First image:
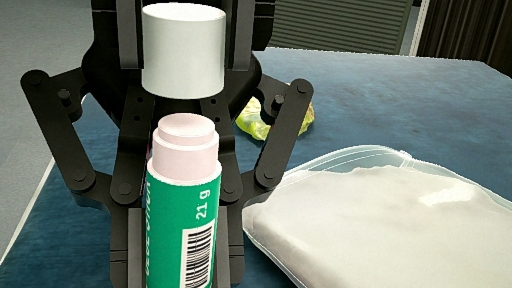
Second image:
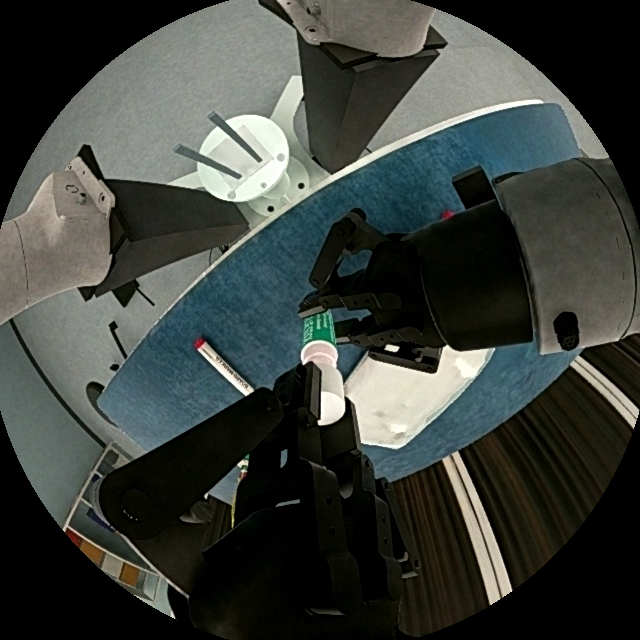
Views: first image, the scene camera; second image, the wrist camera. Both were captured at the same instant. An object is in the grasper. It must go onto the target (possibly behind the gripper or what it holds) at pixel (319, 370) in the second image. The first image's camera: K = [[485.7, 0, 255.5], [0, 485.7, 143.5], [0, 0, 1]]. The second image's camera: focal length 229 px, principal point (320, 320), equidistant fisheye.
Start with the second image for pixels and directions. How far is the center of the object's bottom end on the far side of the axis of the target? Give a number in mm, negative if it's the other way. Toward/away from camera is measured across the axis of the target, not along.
-2.1
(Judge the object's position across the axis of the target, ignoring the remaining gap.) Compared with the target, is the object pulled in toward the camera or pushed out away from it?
Pulled in
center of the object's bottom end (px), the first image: (183, 84)
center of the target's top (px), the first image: (186, 123)
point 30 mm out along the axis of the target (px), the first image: (190, 35)
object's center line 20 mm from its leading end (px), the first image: (184, 23)
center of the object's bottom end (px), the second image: (320, 381)
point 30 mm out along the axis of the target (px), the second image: (320, 403)
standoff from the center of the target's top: 13.2 mm
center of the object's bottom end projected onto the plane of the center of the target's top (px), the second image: (319, 367)
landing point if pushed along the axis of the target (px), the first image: (181, 121)
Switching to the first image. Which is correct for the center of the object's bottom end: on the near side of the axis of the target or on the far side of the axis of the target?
far side
